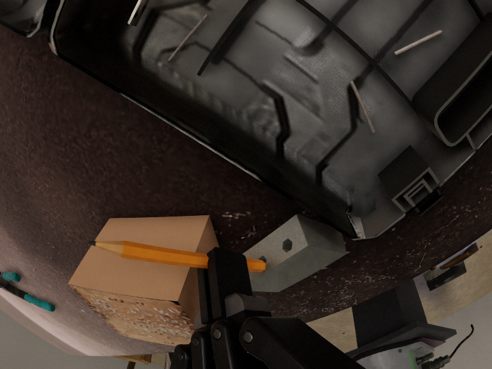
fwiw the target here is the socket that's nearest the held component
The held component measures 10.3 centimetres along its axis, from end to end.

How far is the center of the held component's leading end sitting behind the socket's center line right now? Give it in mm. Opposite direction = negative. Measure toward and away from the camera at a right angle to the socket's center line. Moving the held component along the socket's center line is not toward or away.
-7.5
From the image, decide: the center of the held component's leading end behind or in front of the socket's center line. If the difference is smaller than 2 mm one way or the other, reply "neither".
in front
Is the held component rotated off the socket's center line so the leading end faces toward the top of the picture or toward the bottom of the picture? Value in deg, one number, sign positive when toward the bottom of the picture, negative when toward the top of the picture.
-3
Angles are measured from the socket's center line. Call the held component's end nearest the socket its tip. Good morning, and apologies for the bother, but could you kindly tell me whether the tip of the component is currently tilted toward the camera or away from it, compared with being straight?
Away
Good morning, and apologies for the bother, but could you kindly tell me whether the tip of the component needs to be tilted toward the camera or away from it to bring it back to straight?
Toward
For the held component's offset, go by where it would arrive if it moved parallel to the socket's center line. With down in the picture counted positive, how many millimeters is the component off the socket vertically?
2.6 mm
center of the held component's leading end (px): (261, 265)
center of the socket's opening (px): (262, 262)
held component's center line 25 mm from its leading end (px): (231, 263)
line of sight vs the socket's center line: 47 deg
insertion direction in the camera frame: [0.76, 0.31, 0.57]
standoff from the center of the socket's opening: 7.1 mm
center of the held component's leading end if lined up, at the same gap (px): (254, 260)
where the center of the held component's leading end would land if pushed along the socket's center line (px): (269, 266)
